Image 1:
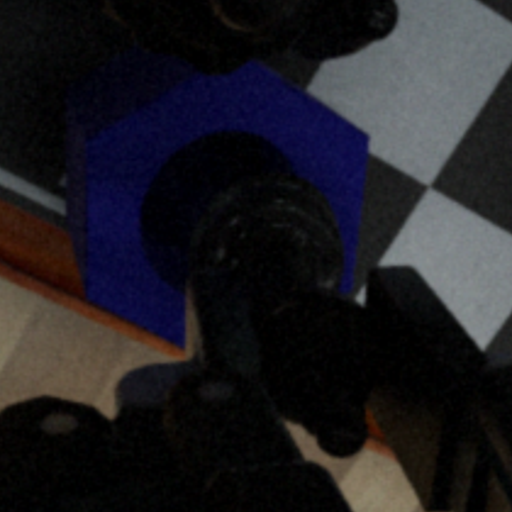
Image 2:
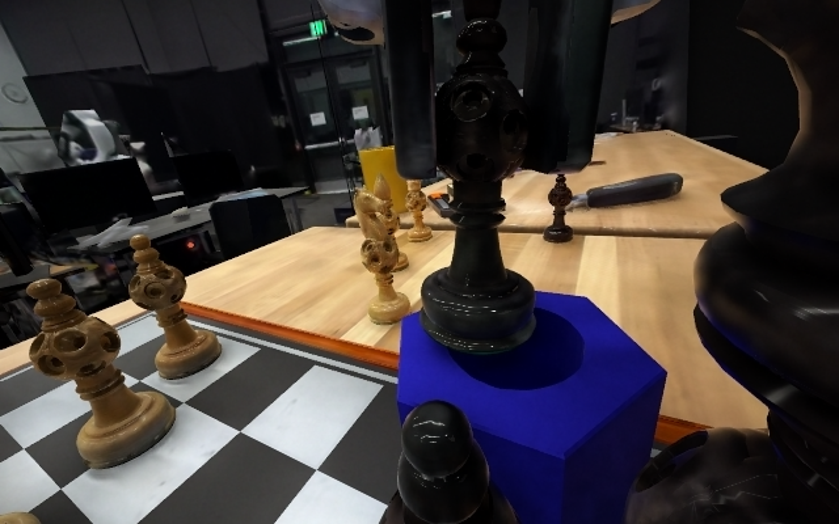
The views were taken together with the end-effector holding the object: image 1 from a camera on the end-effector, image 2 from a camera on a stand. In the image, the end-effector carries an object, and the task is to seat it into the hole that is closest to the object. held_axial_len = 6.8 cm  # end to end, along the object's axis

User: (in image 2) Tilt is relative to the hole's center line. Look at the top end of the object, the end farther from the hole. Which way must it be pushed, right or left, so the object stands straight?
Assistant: Left
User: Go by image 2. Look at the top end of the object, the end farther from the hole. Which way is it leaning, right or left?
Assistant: Right
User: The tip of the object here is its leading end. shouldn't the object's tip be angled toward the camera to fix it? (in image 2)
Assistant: no
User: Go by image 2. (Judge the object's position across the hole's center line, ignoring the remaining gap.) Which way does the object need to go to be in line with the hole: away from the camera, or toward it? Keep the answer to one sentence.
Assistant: It needs to go toward the camera.
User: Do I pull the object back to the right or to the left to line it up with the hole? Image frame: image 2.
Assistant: right
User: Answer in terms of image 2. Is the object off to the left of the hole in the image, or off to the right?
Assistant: It's off to the left.
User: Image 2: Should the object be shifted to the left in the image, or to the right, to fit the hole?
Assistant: It should be shifted to the right.
